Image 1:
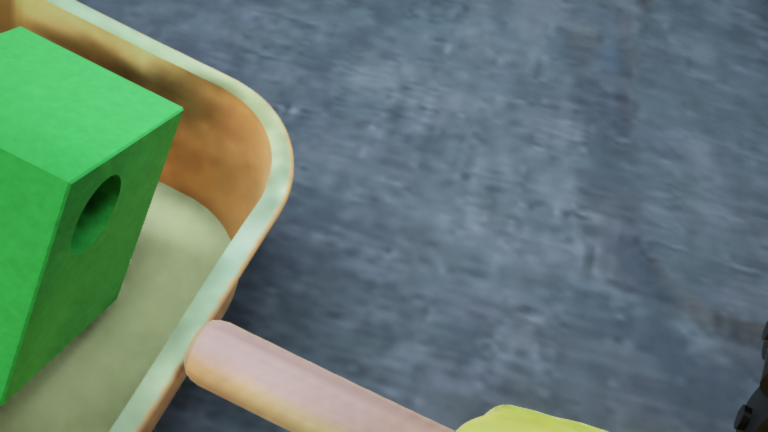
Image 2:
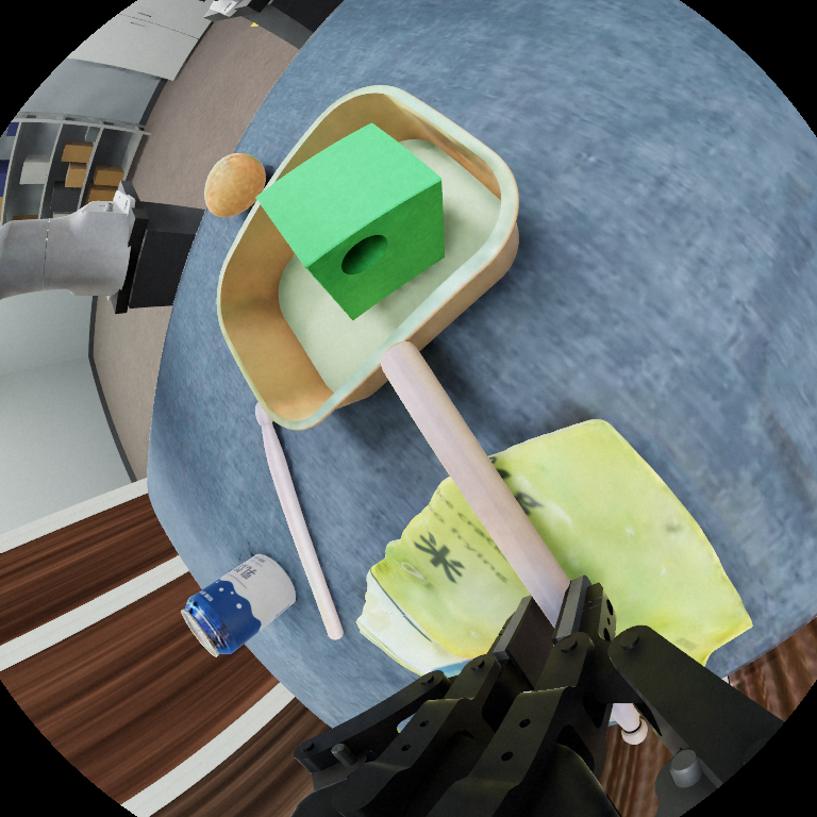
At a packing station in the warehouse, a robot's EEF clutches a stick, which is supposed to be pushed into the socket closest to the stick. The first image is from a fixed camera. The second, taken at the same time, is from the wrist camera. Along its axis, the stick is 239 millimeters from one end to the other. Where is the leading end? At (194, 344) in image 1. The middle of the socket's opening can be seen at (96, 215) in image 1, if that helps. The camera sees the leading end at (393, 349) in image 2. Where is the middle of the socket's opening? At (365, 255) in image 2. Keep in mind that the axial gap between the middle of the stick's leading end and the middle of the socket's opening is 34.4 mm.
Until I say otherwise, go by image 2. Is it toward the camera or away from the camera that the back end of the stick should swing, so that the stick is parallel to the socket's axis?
Away

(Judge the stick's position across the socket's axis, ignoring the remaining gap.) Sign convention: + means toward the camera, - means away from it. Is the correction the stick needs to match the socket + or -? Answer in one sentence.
The correction is +.

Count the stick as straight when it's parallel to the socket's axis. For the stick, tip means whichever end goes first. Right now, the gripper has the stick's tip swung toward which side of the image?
Right

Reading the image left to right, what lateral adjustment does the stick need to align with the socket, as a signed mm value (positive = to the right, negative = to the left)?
+13.4 mm

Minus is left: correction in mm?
13.4 mm
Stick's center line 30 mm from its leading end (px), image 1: (317, 402)
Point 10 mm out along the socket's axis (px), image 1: (135, 234)
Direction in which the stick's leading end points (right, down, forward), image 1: [-0.91, -0.41, 0.10]
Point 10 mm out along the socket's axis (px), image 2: (379, 272)
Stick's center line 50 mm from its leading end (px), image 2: (468, 461)
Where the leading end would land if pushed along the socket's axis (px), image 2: (345, 285)
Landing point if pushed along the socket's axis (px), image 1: (56, 273)

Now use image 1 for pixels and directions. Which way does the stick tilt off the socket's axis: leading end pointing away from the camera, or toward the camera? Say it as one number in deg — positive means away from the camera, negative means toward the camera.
3.5

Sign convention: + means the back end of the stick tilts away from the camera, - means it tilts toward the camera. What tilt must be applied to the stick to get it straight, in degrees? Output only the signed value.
+3.5

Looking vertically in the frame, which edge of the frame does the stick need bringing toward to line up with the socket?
The top edge

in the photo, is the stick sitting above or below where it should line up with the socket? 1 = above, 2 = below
2
